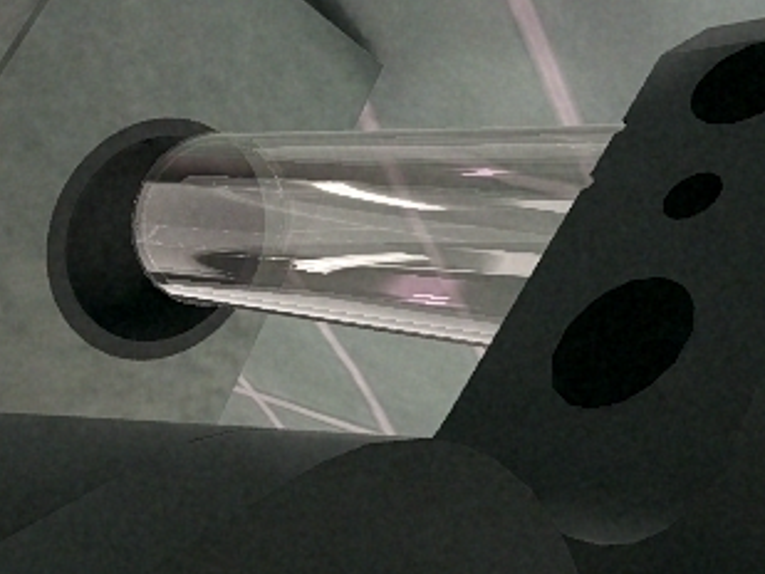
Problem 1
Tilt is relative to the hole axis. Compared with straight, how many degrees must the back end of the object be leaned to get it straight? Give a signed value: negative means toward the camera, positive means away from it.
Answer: +7°
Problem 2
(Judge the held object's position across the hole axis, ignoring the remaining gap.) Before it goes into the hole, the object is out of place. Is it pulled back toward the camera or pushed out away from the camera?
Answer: Pushed out
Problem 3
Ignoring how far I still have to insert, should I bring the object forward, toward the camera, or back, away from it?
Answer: I should bring it forward.
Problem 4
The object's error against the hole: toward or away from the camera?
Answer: Away
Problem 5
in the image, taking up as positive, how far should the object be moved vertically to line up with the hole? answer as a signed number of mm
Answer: -2.7 mm
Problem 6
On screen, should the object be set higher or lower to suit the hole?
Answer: lower
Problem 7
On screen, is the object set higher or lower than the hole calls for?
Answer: higher
